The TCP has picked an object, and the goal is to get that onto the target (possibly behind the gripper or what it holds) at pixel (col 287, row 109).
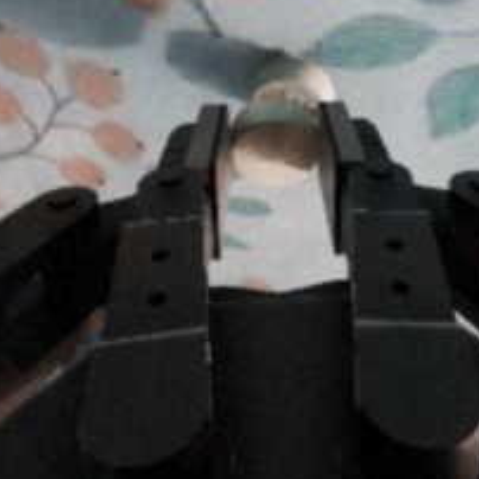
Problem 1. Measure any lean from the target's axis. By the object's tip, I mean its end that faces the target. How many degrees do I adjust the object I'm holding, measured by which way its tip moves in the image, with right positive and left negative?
12°
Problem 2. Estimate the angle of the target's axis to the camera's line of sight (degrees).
47°
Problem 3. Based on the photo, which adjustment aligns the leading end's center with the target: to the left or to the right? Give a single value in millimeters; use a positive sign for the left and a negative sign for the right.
-2.1
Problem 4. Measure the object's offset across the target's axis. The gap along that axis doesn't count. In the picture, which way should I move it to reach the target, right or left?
right
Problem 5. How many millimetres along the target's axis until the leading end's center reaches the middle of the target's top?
10.3 mm
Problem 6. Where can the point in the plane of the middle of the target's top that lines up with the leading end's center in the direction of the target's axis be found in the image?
(281, 104)
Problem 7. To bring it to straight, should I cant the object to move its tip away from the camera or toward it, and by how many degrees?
Tip toward the camera, 11°
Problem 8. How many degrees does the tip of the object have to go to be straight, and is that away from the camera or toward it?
11°, toward the camera
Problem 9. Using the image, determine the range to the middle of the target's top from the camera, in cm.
17.5 cm
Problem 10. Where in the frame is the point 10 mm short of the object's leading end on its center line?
(274, 155)
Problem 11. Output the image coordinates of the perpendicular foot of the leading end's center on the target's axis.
(280, 135)
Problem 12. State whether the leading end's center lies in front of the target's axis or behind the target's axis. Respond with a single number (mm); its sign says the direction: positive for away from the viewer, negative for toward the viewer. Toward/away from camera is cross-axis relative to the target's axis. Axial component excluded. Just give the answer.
-1.3
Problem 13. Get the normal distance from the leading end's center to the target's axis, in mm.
2.4 mm
